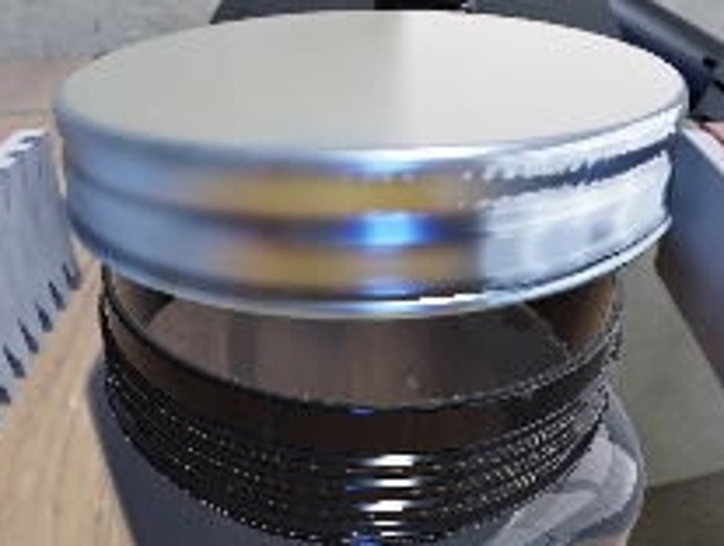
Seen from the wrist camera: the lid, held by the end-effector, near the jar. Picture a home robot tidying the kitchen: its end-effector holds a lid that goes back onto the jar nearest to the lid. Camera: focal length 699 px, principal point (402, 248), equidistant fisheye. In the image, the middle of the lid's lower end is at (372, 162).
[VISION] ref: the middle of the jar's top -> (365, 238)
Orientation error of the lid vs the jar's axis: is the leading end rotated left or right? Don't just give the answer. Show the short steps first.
Leading end at (372, 162)
10 mm back along its center line: (371, 92)
If it were straight, that would be at (377, 93)
The difference has a component of 6.2 px left
At about 7.49 px/mm, that's 6.2 / 7.49 = 0.8 mm
Its rear end leans asin(0.8 / 10) = 5° that way, so its leading end points right
So: Right
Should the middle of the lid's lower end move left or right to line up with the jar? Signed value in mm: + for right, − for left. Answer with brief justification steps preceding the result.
Leading end at (372, 162), jar at (365, 238)
Gap along the axis ≈ 11.8 mm
Pushed straight on, it lands at (366, 239)
Its miss has a component of 1.7 px right
Scale that way ≈ 6.86 px/mm
Offset = 1.7 / 6.86 = 0.2 mm
So: -0.2
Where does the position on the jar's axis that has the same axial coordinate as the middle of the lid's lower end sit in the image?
(370, 162)
